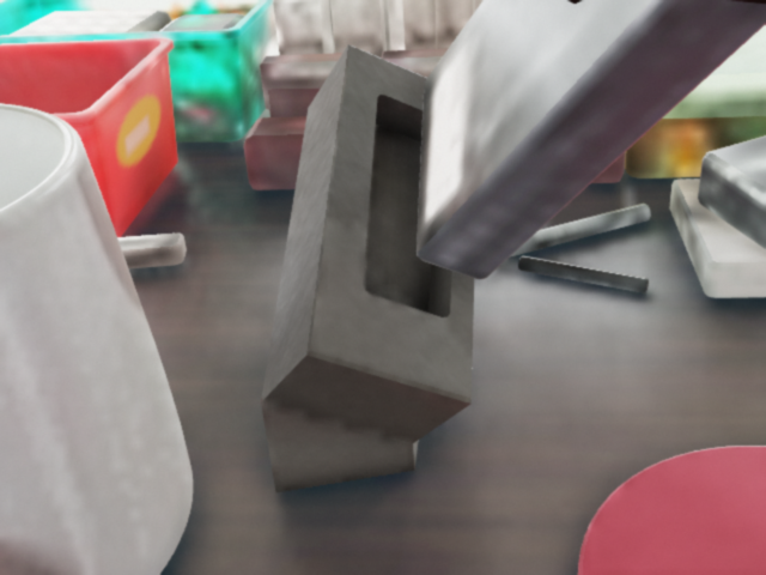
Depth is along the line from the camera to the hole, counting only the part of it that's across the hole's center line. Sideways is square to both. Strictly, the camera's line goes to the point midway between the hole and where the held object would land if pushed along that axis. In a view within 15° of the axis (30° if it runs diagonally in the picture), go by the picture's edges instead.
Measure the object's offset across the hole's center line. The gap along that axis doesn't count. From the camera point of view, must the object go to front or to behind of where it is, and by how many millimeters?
To front, 3.4 mm
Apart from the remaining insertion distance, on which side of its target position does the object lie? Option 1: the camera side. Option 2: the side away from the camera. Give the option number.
2
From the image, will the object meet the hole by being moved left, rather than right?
Yes
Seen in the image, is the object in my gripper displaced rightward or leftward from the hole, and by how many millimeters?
Rightward, 3.2 mm
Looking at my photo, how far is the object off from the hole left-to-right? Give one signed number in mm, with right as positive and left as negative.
+3.2 mm
